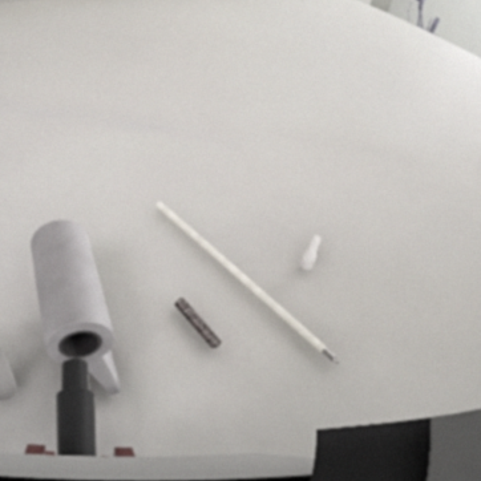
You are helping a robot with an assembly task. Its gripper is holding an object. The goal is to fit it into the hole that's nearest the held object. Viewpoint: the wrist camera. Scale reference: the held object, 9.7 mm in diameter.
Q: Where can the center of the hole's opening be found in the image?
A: (80, 344)
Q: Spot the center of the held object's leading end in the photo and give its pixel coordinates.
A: (74, 365)
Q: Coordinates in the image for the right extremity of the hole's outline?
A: (99, 340)
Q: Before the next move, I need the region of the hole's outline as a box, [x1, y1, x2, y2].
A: [61, 332, 99, 356]
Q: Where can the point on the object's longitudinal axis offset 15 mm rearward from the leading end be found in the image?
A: (75, 419)
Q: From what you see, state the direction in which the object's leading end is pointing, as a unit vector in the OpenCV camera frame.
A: [-0.08, -0.69, 0.72]
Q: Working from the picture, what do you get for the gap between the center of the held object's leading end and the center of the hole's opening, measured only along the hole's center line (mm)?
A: 10.3
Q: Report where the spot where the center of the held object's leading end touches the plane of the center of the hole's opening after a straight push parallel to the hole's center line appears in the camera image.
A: (68, 334)
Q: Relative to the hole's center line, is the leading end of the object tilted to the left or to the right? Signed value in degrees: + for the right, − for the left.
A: 9.2
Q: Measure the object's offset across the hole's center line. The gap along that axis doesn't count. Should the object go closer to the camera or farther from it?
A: Farther
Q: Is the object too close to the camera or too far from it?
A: Too close
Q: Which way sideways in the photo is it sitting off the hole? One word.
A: left
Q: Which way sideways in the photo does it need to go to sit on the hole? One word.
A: right
